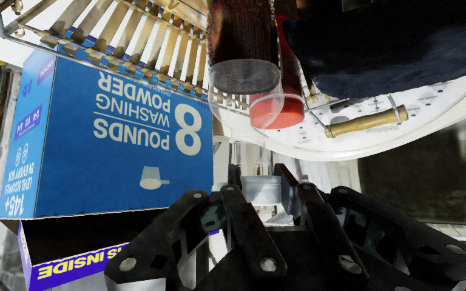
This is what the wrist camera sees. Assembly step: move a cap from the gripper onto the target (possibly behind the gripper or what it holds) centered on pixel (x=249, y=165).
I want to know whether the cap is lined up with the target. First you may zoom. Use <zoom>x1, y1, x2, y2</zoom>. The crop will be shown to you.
<zoom>210, 130, 310, 230</zoom>
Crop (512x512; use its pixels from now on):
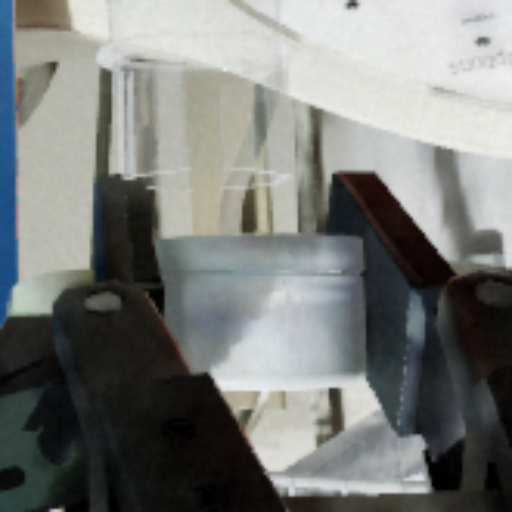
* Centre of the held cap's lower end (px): (250, 240)
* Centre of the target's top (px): (203, 180)
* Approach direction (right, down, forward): [-0.02, -0.98, 0.21]
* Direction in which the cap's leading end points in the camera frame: [-0.01, -0.98, 0.20]
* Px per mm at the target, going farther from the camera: 0.8
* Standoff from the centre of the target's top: 9.6 mm
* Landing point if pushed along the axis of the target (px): (247, 172)
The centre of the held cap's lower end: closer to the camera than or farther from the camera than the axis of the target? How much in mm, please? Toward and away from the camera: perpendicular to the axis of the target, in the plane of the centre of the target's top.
Can't tell exactly from this view: probably between 15.0 mm closer and 1.0 mm farther. I'd look again from closer, or from another side.
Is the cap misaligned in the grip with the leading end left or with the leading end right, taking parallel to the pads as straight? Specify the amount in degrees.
1 deg right
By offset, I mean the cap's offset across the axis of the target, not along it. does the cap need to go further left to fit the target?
yes
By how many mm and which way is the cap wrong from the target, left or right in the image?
6.5 mm right
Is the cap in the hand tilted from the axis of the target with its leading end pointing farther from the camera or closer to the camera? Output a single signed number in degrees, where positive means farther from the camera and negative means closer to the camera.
-1
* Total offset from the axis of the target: 10.1 mm
